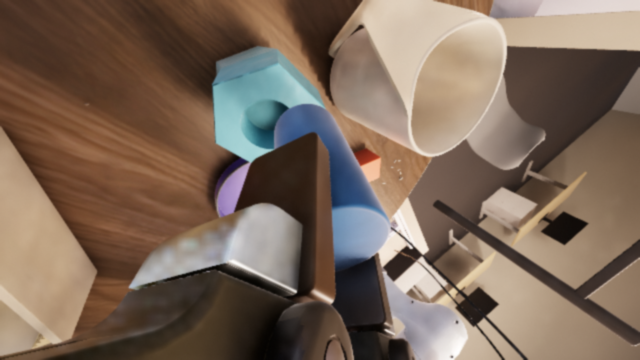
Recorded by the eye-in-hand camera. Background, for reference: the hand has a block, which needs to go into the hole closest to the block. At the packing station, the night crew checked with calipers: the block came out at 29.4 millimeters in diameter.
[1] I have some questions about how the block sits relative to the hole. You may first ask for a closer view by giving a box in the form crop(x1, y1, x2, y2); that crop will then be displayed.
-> crop(160, 30, 470, 340)
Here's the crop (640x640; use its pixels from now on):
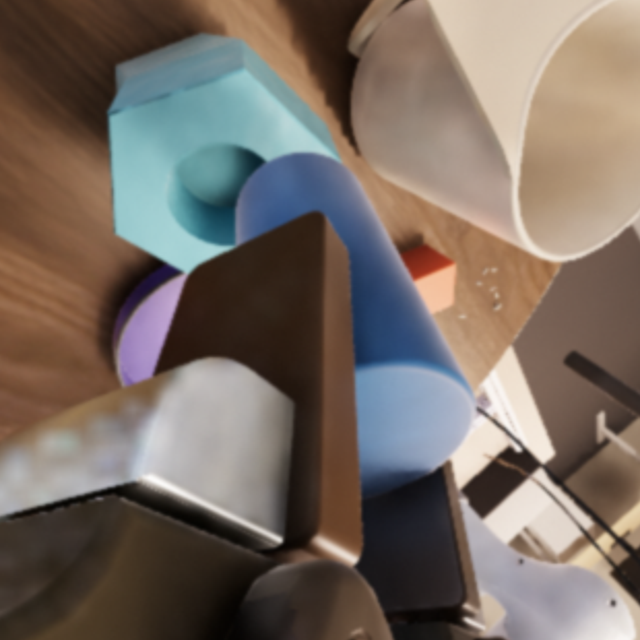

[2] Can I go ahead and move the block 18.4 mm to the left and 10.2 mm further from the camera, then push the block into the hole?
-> Not yet. Tilt the block's back end 3.9° further from the camera, pivoting on its leading end. Then make that move, and guide it straight in.

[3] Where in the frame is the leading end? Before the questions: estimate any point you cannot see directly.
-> (302, 215)

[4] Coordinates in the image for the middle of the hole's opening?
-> (226, 199)

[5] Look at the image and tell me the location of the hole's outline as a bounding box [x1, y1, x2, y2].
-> [165, 143, 283, 246]

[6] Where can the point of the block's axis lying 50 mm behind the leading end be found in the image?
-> (348, 386)

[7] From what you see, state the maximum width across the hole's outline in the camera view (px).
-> 118 px

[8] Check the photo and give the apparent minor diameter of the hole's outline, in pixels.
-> 102 px

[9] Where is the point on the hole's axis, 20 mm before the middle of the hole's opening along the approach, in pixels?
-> (225, 240)

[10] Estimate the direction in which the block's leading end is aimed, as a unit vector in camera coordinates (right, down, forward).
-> [-0.18, -0.64, 0.75]

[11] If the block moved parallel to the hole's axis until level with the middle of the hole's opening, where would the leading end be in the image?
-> (290, 161)
